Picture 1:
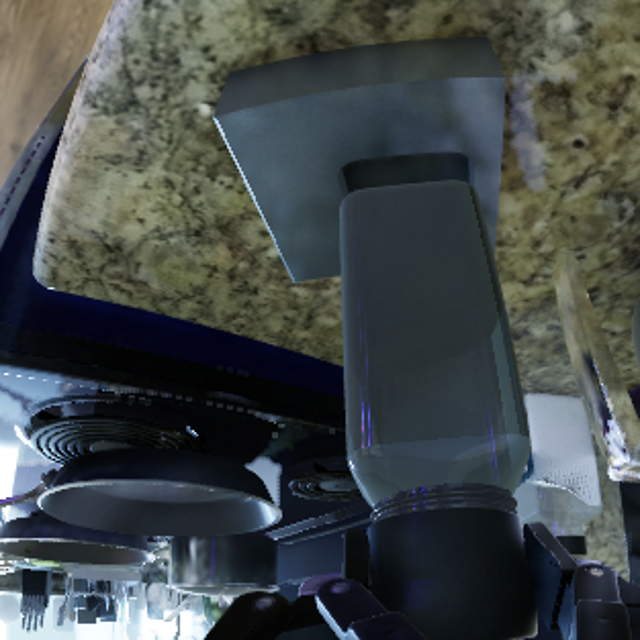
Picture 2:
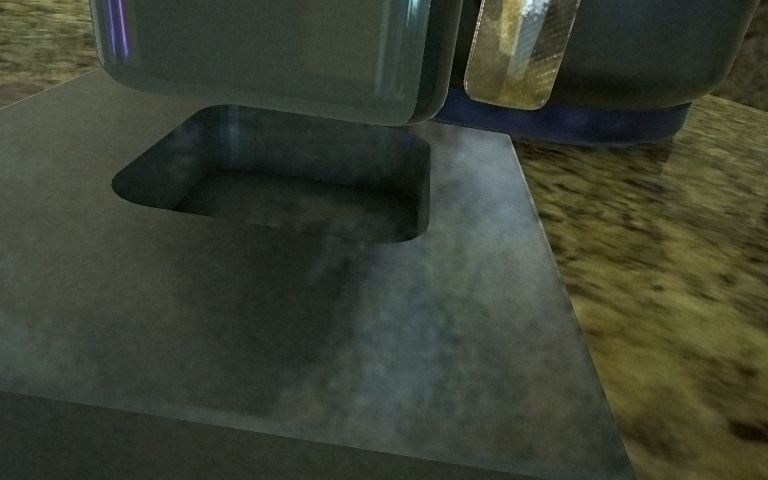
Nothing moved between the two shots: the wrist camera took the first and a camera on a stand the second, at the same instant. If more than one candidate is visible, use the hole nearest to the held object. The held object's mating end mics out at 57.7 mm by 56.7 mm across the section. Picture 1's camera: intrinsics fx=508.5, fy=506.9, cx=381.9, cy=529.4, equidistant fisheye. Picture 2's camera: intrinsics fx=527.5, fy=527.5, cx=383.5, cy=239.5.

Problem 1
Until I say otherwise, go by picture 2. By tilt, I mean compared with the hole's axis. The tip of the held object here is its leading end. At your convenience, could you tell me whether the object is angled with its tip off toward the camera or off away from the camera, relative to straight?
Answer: Toward
